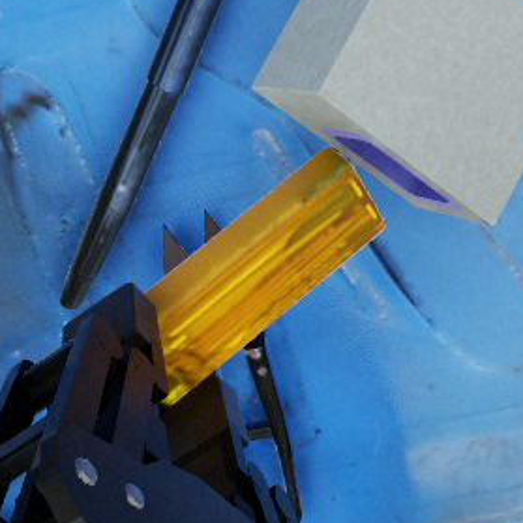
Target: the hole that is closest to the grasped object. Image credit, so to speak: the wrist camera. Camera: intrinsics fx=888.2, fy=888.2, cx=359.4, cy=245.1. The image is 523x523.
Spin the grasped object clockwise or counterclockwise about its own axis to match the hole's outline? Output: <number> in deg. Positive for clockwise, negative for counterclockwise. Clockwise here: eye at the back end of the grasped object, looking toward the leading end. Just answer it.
-13

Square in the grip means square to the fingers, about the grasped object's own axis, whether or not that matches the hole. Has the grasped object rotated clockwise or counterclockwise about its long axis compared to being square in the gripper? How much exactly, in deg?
clockwise, 8°

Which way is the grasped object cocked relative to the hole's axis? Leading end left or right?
right

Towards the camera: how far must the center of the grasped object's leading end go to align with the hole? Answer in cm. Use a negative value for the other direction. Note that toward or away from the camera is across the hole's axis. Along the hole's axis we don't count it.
-0.08
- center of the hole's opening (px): [392, 170]
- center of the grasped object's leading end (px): [359, 185]
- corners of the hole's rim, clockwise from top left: [330, 135], [368, 141], [453, 204], [413, 195]
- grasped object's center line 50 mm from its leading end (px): [187, 326]
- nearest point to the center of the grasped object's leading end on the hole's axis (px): [378, 196]
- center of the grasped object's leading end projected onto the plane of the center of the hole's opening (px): [374, 159]
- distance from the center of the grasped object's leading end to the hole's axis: 0.49 cm
